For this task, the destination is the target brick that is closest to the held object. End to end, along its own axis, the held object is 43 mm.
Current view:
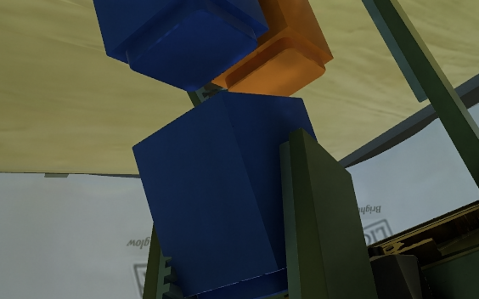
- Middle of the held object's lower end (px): (218, 121)
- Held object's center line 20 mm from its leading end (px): (242, 196)
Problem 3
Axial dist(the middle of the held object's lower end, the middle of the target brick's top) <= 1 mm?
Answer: No
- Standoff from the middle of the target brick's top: 20.0 mm
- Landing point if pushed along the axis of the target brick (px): (197, 57)
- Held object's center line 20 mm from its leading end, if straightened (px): (242, 193)
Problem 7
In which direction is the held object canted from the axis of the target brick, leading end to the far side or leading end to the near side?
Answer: Near side
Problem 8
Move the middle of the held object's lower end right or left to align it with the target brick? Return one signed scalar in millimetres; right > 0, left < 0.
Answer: -0.3
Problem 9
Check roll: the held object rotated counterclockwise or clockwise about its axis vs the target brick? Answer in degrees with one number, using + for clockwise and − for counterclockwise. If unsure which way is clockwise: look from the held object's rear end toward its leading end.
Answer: -8.3
